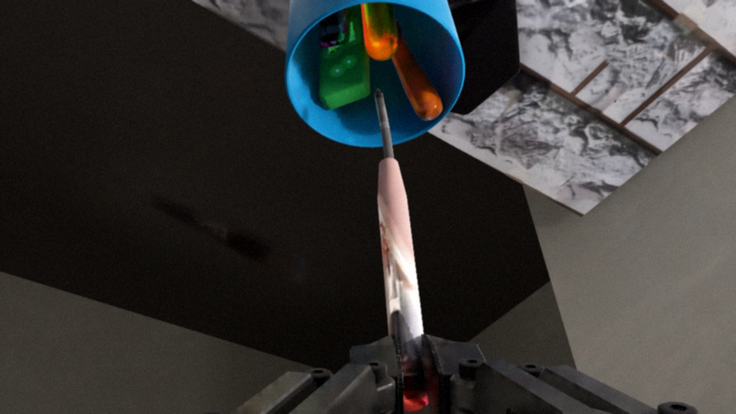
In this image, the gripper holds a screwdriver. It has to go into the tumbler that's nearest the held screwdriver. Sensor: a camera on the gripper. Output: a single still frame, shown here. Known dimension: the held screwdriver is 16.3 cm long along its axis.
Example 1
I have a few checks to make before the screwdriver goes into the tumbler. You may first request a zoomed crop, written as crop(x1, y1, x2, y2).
crop(210, 0, 530, 320)
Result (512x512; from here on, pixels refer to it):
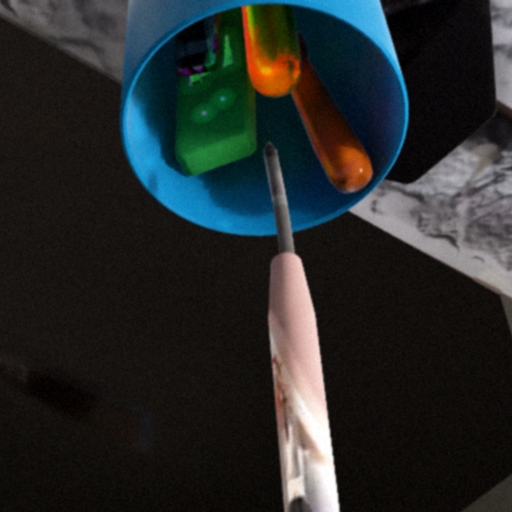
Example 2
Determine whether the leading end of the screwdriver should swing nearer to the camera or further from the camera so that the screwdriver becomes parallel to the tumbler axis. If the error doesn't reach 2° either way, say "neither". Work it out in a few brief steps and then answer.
Leading end at [268, 143]
50 mm back along its center line: [280, 256]
If it were straight, that would be at [281, 259]
The difference has a component of 2.8 px nearer to the camera
At about 2.83 px/mm, that's 2.8 / 2.83 = 1.0 mm
Its rear end leans asin(1.0 / 50) = 1° that way, so its leading end points further from the camera
So: neither
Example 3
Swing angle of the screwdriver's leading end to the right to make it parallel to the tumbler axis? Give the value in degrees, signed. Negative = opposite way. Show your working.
Leading end at [268, 143]
50 mm back along its center line: [280, 256]
If it were straight, that would be at [281, 259]
The difference has a component of 0.6 px to the left
At about 3.84 px/mm, that's 0.6 / 3.84 = 0.2 mm
Its rear end leans asin(0.2 / 50) = 0° that way
So: 0
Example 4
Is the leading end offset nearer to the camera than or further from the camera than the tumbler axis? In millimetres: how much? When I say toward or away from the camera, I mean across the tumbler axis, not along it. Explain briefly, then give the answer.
Leading end at [268, 143], tumbler at [264, 128]
Gap along the axis ≈ 2.0 mm
Pushed straight in, it lands at [268, 139]
Its miss has a component of 11.2 px further from the camera
Scale that way ≈ 2.81 px/mm
Offset = 11.2 / 2.81 = 4.0 mm
So: 4.0 mm further
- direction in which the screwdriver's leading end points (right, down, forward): [-0.05, -0.71, 0.71]
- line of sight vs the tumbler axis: 36°
